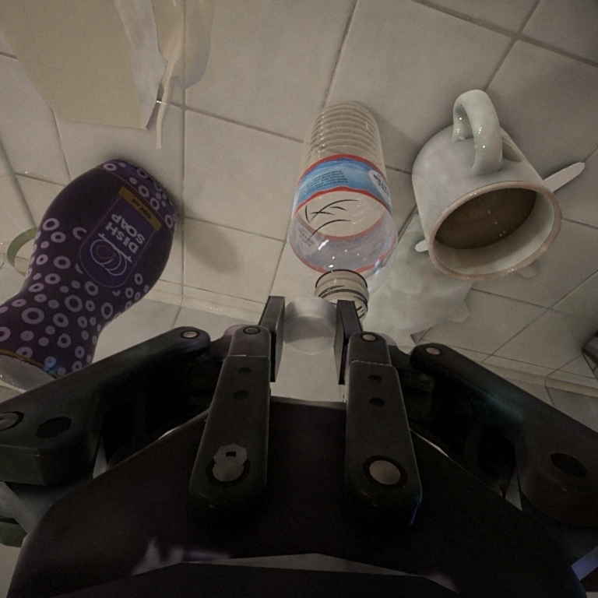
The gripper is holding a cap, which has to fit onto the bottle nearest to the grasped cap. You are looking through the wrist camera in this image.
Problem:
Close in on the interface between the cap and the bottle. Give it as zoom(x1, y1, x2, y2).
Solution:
zoom(210, 240, 410, 440)
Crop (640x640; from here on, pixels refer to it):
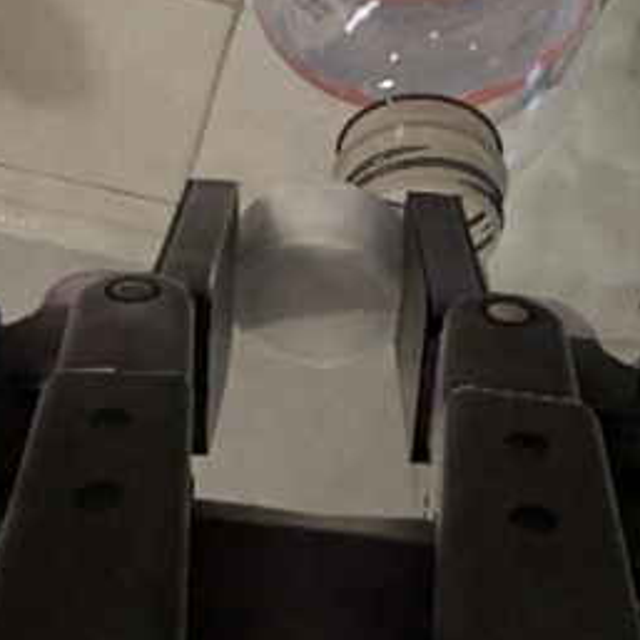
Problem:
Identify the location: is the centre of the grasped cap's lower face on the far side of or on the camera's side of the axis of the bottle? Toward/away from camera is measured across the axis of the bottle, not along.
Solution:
Camera's side
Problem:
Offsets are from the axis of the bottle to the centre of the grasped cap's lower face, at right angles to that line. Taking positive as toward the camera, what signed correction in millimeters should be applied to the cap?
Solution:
-2.9 mm
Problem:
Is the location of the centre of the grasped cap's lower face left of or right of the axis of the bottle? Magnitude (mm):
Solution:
14.0 mm left
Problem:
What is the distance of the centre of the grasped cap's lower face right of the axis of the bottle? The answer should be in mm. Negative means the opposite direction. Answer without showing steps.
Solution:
-14.0
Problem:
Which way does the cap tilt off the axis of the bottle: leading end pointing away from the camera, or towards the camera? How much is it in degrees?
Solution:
8 degrees away
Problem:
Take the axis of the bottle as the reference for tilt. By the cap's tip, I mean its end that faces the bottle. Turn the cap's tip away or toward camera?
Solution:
toward
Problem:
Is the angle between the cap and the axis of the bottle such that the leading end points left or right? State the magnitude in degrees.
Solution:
0 degrees
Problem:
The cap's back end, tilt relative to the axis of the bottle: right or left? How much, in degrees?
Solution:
0 degrees
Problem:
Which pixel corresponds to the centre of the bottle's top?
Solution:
(418, 237)
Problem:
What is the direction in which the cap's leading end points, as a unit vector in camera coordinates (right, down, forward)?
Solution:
[0.08, -0.65, 0.76]
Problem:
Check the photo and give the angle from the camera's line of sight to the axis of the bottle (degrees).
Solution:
50
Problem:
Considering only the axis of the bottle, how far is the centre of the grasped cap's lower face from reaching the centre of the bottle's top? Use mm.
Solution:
4.9 mm
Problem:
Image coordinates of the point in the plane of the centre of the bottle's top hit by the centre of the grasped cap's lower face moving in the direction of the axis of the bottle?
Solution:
(324, 220)
